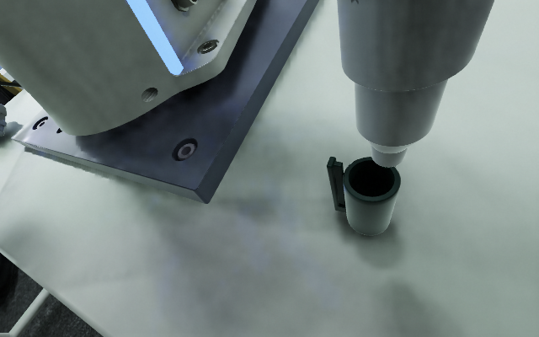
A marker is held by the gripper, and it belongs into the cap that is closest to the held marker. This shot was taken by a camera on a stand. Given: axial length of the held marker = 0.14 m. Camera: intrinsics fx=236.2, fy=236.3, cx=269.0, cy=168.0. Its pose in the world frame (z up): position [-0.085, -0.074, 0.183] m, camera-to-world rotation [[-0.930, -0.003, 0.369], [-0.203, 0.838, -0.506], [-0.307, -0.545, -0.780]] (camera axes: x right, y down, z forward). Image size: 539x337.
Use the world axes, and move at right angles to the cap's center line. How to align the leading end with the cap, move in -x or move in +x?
+x
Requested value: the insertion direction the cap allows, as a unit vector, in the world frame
[0.00, 0.00, -1.00]
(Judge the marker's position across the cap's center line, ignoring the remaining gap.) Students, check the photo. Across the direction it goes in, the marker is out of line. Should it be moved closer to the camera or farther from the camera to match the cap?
Farther
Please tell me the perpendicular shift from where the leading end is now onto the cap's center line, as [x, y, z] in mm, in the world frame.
[3.1, -6.7, 0.0]
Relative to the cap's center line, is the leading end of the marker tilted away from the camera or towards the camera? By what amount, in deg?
0.8 degrees towards
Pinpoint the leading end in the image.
(386, 165)
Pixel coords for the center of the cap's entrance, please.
(370, 177)
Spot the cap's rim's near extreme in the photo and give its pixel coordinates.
(368, 196)
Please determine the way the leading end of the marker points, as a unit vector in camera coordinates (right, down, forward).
[0.30, 0.56, 0.77]
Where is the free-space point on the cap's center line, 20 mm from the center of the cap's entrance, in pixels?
(372, 138)
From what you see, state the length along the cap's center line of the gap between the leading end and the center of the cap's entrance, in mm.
17.5
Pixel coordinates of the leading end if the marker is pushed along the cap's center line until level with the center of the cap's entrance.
(381, 196)
